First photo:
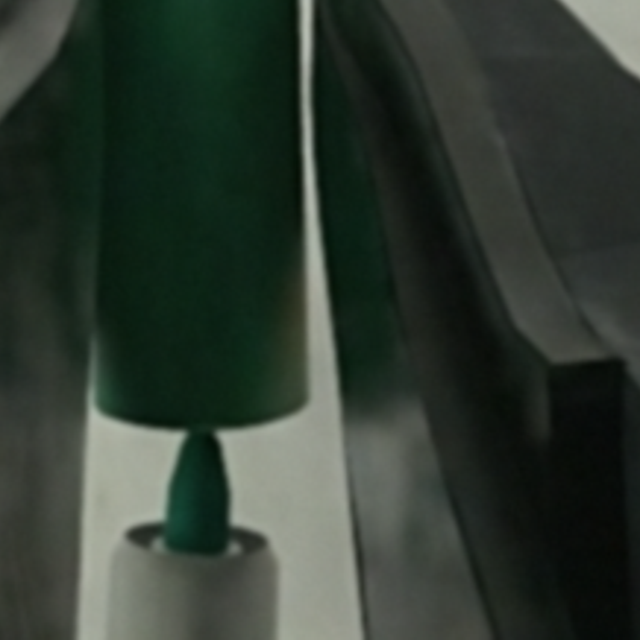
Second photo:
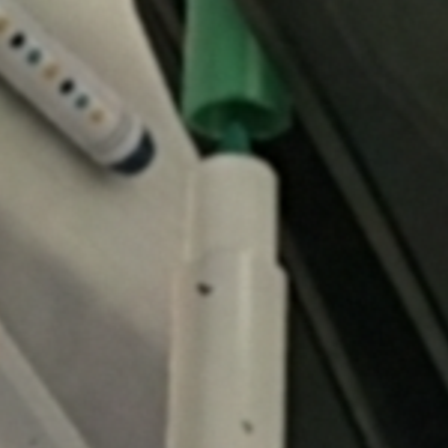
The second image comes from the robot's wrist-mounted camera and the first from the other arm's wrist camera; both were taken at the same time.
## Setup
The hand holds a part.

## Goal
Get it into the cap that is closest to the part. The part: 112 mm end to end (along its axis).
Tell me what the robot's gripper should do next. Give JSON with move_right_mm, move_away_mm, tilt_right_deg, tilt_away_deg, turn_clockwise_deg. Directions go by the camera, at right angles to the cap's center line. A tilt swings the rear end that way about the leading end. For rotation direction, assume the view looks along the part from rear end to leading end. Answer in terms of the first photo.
{"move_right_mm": 0.0, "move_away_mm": -0.2, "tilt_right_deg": 4, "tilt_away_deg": -1, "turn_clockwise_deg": 0}
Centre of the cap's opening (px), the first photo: (202, 411)
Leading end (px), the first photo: (202, 423)
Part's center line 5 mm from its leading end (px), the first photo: (197, 517)
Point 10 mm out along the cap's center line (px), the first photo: (205, 602)
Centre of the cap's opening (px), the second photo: (236, 119)
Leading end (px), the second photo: (234, 123)
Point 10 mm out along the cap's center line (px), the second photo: (232, 199)
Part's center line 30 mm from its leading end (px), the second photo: (227, 372)
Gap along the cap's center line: 1 mm
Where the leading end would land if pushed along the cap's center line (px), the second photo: (234, 118)
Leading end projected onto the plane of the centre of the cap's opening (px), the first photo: (202, 411)
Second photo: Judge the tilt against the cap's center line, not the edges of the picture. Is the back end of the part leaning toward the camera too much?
Yes
